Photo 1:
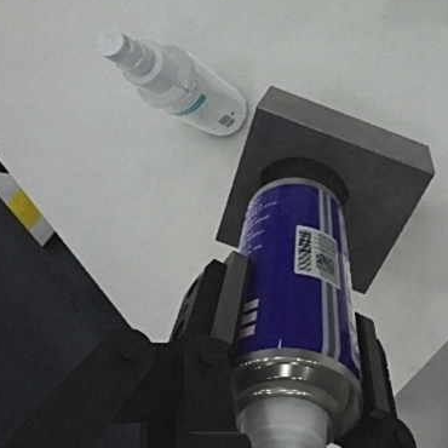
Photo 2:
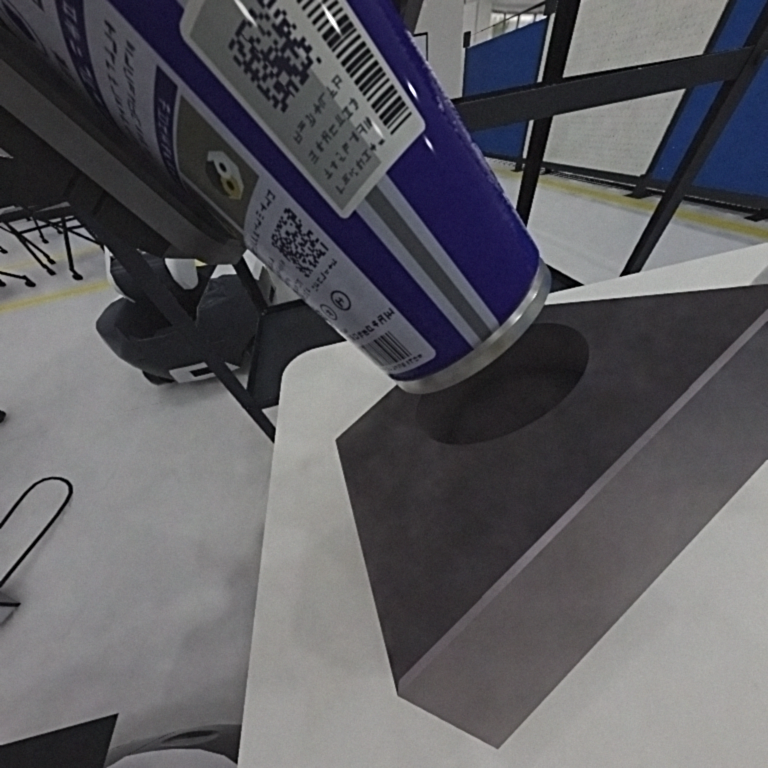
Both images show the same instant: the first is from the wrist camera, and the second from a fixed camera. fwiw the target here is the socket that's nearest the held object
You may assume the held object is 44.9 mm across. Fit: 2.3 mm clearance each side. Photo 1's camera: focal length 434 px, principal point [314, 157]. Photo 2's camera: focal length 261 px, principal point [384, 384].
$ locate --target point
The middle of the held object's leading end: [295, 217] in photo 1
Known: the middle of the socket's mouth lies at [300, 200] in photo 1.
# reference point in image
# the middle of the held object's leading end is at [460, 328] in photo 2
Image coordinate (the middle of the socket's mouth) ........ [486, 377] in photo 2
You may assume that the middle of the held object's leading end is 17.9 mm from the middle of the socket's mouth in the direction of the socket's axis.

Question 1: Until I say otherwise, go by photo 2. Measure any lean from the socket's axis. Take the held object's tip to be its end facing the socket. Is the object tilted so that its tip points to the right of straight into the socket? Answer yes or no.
yes
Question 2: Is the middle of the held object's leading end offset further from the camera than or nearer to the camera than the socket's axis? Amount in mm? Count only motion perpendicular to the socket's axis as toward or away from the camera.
Nearer, 1.8 mm
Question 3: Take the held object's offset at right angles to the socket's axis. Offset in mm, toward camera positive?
1.8 mm
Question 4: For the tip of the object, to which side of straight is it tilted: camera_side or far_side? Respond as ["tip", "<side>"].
["tip", "far_side"]
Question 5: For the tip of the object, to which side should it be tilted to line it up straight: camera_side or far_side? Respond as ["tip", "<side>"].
["tip", "camera_side"]
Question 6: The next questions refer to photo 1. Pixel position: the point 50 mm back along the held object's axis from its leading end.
[290, 300]
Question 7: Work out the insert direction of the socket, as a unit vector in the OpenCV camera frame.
[0.12, -0.46, 0.88]
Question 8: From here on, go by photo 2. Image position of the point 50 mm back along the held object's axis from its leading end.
[308, 148]
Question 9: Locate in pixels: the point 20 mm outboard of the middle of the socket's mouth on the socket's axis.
[450, 323]
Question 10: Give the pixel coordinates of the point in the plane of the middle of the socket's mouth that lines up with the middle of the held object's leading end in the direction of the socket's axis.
[492, 377]
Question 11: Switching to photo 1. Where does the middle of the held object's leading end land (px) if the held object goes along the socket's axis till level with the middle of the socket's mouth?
[301, 196]
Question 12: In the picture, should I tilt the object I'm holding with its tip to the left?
No
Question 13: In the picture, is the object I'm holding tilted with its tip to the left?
Yes
